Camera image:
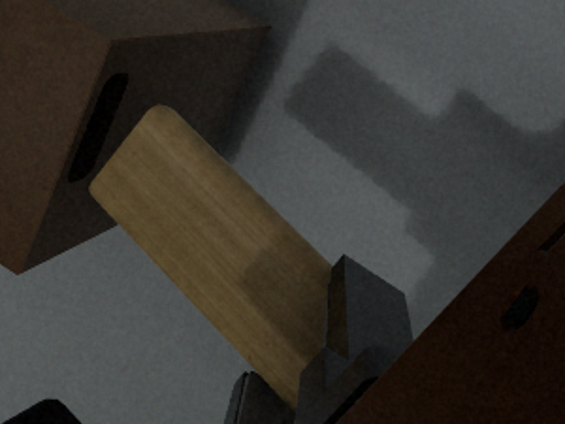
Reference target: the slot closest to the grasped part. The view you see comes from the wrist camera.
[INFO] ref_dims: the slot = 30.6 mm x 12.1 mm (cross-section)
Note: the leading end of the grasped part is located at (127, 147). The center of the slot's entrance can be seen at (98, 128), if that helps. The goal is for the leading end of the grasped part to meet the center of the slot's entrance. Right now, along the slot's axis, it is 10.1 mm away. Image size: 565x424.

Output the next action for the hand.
Swing the grasped part's tail end 13° toward the top of the picture and 5° to the far side, pivoting on its leading end. Turn it 10° counterclockwise, as seen from its tail end. Move the grasped part 2.8 mm to the far side. Then guide it straight in.
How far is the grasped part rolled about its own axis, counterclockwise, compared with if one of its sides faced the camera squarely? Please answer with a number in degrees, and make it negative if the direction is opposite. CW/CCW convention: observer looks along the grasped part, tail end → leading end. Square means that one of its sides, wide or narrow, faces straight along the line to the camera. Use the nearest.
+19
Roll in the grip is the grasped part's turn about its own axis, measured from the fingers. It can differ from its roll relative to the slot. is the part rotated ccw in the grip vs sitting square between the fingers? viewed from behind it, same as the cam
no
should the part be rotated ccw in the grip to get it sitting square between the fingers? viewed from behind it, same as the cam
yes
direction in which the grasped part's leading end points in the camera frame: [-0.70, -0.67, 0.26]
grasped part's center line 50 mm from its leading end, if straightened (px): (304, 255)
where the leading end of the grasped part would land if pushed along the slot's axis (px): (93, 127)
